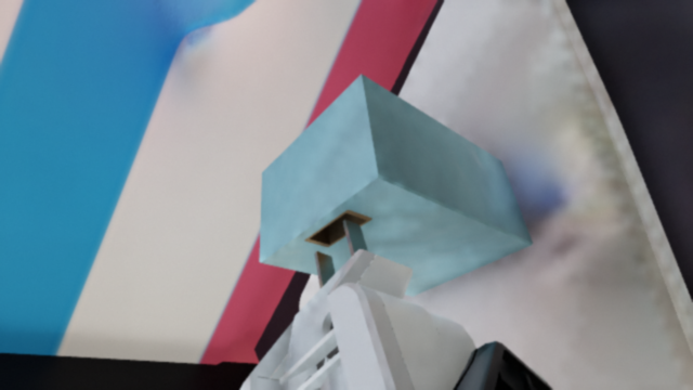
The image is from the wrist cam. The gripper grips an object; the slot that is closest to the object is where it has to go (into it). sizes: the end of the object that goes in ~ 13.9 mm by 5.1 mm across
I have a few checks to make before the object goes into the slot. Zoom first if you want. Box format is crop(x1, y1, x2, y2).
crop(190, 120, 460, 390)
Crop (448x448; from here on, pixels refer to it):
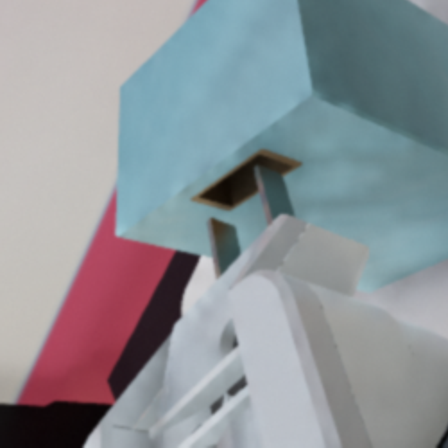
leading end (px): (243, 198)
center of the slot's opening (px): (244, 182)
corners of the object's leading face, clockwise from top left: (257, 163), (283, 174), (231, 230), (205, 221)
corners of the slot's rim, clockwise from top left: (197, 197), (259, 154), (294, 166), (232, 206)
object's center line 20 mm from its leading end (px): (268, 304)
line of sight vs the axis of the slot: 62 deg
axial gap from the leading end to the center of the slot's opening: 4.1 mm
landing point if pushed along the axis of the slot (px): (241, 175)
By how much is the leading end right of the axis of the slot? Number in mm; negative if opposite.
-0.4
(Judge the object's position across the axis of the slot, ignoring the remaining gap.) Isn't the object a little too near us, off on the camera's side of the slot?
Yes
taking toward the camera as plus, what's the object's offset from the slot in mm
+2.4 mm
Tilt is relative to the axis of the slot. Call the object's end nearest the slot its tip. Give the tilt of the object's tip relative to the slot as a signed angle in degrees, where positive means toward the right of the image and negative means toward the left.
-6°
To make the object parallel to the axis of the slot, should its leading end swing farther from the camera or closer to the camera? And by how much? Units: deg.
17 deg closer
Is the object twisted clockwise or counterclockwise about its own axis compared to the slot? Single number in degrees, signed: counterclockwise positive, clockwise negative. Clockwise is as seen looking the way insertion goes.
0
